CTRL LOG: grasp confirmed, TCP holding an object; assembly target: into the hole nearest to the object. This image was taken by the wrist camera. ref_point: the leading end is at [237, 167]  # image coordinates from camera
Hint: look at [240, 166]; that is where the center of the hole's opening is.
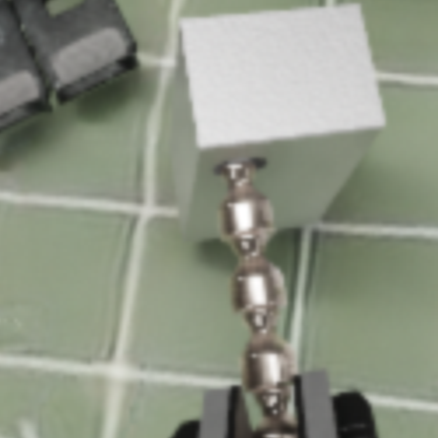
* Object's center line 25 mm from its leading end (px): [255, 279]
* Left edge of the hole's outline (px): [212, 171]
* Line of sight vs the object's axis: 72.6°
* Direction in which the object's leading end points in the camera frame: [-0.17, -0.94, 0.30]
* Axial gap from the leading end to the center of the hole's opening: 1 mm
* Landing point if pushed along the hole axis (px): [236, 161]
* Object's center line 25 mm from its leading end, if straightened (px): [256, 279]

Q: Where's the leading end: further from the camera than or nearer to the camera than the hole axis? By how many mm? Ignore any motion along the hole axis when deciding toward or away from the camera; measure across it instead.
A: Unclear from this view: somewhere between 12 mm nearer and 1 mm nearer. I'd look again from closer, or from another side.

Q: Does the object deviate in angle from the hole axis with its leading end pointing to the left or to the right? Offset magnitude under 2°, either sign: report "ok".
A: ok
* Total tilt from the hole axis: 0.6°
